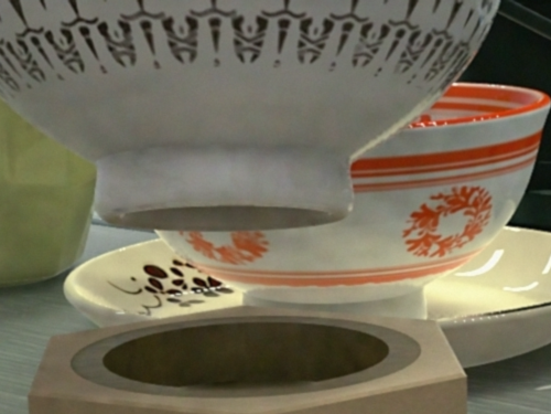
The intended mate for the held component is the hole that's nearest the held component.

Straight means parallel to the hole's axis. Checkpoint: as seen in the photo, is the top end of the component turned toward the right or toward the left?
right
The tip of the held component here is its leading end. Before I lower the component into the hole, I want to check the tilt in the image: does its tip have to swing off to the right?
Yes
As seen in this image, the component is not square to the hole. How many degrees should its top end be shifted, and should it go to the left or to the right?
2 degrees, to the left
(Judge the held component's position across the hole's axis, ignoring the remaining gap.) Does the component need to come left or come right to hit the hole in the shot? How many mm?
Right, 3.2 mm
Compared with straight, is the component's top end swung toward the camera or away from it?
The top end is swung away from the camera.
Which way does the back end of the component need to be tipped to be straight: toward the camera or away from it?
The back end needs to be tipped toward the camera.
